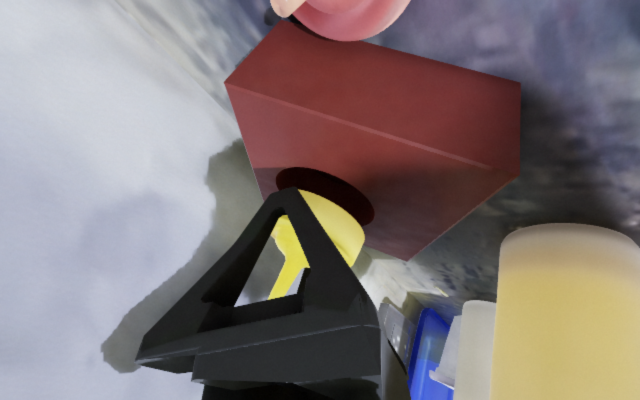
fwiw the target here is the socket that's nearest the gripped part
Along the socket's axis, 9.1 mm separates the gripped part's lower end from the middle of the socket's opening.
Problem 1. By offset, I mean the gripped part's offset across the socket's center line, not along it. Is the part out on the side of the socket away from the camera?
Yes
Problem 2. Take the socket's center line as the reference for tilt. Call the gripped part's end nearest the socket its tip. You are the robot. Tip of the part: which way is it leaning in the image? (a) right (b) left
a
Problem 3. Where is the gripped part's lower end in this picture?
[318, 220]
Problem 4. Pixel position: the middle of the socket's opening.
[323, 200]
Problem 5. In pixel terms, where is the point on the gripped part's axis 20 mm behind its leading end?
[301, 249]
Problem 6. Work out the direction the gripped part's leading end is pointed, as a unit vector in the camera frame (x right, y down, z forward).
[0.44, -0.76, 0.48]
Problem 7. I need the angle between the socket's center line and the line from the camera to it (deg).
63
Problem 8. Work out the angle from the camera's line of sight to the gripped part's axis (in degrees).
66
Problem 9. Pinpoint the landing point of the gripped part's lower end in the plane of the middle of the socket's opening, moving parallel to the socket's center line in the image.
[324, 207]
